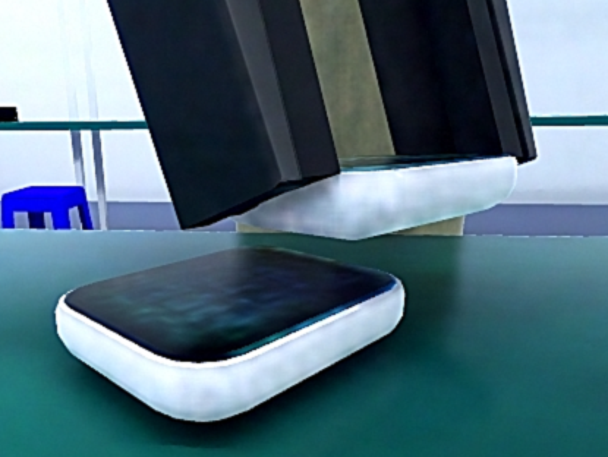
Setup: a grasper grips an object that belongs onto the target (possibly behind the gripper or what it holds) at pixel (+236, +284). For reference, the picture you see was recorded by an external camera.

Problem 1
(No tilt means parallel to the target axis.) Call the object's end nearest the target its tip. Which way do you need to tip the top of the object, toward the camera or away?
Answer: toward
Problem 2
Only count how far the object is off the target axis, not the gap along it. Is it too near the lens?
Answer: No
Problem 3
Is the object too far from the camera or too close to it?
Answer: Too far from the camera, by 19.9 mm.
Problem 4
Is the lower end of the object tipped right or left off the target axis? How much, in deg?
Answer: 3° right
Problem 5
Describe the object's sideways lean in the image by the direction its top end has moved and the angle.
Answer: Left, 3°
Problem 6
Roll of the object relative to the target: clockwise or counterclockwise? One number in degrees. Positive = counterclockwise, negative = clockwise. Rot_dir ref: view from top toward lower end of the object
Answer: -5
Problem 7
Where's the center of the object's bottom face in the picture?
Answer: (362, 220)
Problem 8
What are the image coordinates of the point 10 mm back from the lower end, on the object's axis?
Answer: (363, 164)
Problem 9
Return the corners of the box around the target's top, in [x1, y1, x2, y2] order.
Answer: [57, 243, 398, 364]
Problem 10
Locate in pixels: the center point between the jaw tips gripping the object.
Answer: (383, 196)
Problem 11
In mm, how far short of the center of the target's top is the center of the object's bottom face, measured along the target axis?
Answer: 6.2 mm
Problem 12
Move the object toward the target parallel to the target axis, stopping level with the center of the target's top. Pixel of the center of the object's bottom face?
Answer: (360, 253)
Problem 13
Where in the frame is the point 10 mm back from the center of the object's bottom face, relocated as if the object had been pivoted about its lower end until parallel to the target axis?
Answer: (366, 164)
